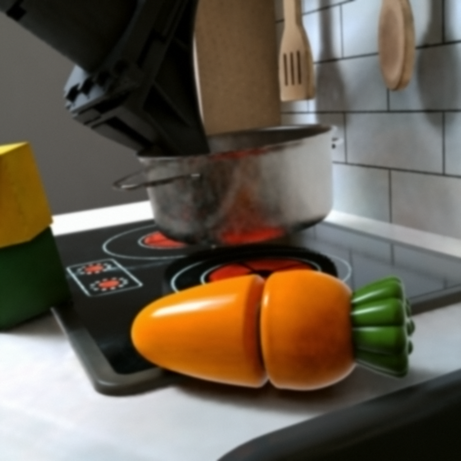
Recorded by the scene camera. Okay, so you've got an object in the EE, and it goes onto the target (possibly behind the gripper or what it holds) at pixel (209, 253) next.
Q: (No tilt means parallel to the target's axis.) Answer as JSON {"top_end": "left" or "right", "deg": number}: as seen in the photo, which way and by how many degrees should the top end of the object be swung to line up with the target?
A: {"top_end": "right", "deg": 2.4}
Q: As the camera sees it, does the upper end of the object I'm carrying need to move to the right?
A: Yes
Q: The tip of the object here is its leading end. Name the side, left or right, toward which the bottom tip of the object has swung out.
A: right
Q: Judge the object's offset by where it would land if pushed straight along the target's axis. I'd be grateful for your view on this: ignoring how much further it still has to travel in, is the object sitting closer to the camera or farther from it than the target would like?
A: farther
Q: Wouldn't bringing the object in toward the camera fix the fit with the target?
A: Yes
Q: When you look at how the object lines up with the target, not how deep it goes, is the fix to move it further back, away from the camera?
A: No
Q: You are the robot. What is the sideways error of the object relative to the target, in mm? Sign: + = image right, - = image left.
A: +23.4 mm
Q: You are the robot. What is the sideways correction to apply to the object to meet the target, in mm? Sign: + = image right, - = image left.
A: -23.4 mm
